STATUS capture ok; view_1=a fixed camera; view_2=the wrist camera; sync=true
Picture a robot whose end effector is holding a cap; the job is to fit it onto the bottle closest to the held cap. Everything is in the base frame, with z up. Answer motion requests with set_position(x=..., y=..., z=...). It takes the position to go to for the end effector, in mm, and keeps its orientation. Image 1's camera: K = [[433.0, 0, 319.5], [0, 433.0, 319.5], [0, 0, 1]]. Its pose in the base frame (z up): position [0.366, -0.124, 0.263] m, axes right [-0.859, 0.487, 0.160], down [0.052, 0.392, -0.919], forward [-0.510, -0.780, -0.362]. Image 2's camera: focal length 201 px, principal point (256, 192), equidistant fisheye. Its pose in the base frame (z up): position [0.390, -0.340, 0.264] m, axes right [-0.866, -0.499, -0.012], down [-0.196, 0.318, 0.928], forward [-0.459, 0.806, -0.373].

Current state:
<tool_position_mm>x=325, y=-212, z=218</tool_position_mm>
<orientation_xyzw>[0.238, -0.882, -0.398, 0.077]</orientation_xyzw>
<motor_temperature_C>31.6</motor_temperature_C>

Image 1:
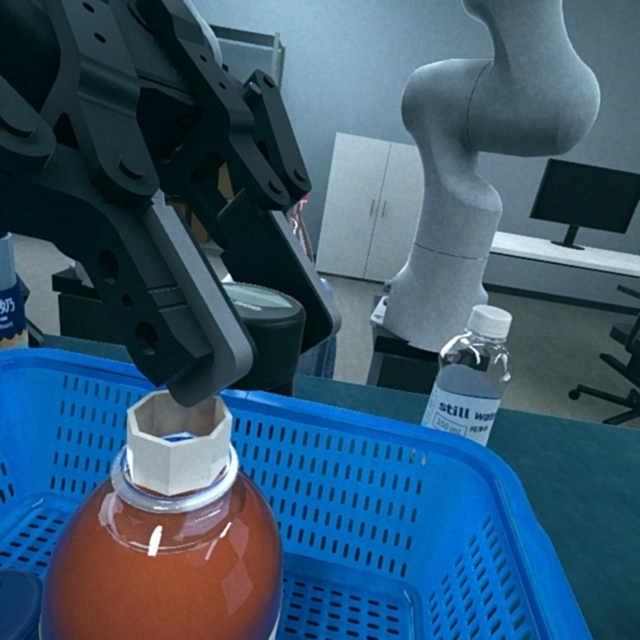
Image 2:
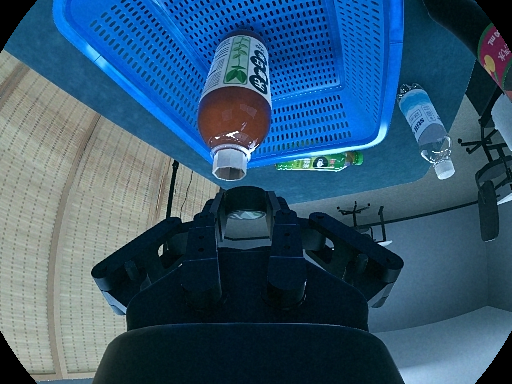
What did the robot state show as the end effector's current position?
x=325, y=-212, z=218
